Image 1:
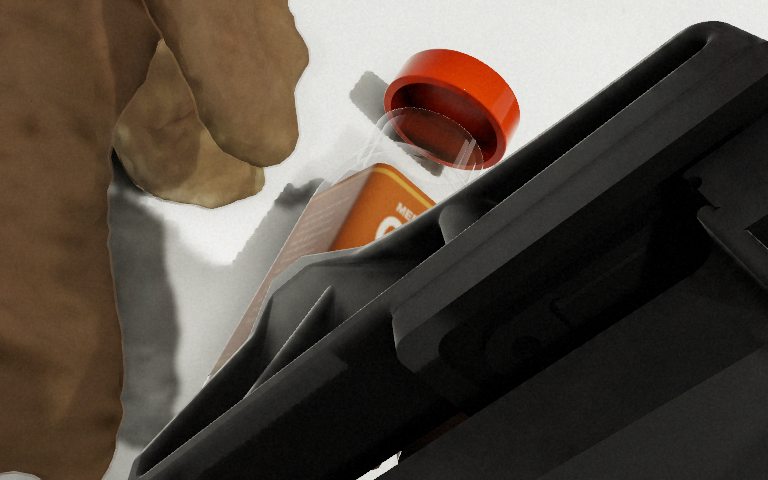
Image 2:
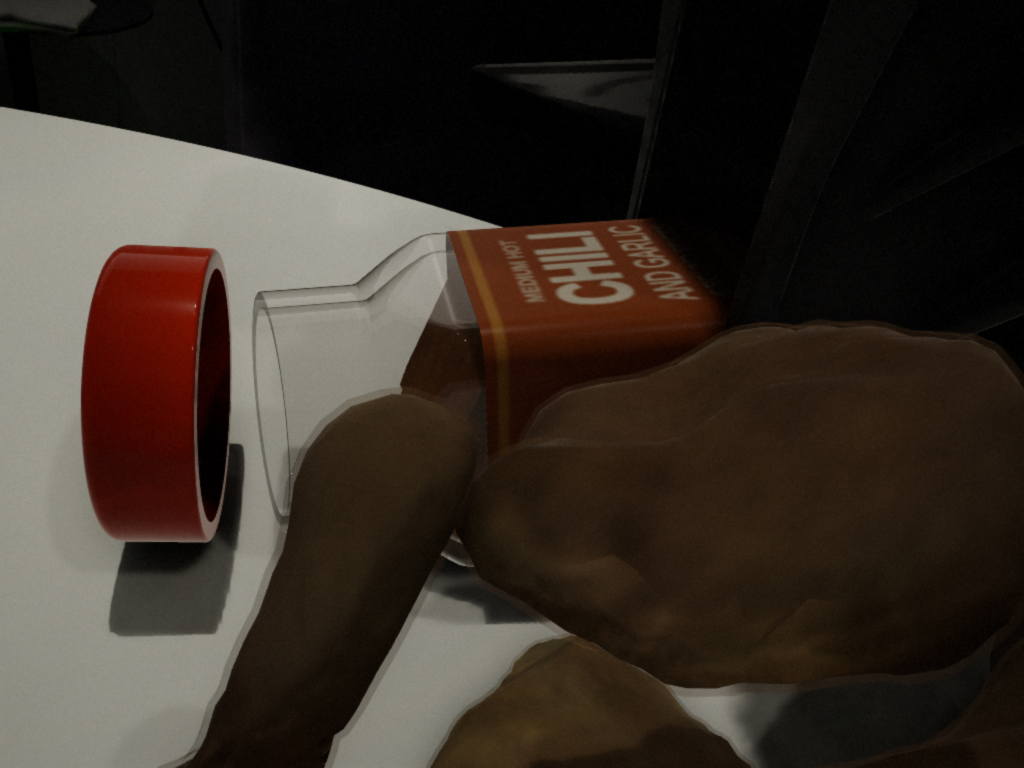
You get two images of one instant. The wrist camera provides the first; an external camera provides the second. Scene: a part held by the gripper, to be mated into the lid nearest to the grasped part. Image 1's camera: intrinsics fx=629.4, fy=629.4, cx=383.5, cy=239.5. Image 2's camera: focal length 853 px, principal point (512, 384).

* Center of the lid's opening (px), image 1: (442, 126)
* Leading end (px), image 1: (427, 150)
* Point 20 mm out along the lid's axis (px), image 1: (415, 171)
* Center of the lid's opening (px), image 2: (214, 394)
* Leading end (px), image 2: (271, 411)
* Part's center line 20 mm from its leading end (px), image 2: (398, 399)
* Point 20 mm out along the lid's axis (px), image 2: (347, 398)
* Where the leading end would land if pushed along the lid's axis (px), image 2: (216, 410)
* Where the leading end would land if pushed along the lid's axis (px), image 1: (438, 131)
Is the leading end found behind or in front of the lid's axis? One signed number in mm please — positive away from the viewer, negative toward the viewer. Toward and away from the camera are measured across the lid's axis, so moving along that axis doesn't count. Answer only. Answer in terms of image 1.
+4.1
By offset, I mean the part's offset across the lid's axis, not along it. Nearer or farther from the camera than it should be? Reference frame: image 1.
farther
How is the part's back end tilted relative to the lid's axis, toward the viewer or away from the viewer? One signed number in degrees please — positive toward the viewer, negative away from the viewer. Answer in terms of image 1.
+7
